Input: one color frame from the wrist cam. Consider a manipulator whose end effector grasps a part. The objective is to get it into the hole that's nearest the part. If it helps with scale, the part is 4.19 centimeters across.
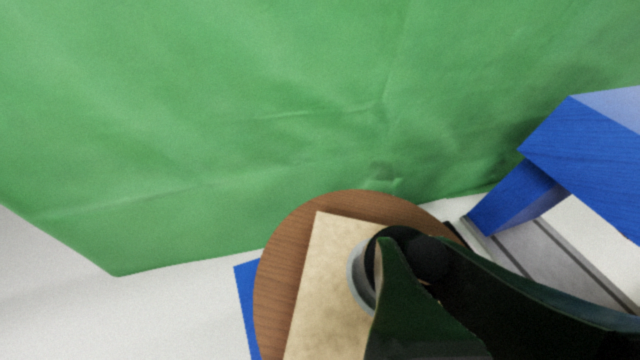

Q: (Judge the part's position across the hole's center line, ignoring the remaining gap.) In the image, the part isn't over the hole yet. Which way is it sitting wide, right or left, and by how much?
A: Right, 3 mm
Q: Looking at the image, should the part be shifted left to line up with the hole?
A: Yes
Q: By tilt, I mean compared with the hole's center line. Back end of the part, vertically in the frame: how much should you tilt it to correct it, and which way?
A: 15°, up
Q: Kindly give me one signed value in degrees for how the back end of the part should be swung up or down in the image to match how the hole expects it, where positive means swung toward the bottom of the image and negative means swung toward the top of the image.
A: -15°
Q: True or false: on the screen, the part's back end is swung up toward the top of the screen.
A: False
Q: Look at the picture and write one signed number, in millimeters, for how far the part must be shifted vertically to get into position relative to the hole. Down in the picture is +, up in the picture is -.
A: +2 mm
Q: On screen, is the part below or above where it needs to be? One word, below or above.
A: above
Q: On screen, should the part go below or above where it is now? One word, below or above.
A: below
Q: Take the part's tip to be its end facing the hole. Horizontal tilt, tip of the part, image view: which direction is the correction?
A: Left
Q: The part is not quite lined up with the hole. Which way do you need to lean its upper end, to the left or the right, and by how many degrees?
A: To the right, 5°
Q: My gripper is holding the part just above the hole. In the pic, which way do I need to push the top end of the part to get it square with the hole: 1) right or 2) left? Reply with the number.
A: 1
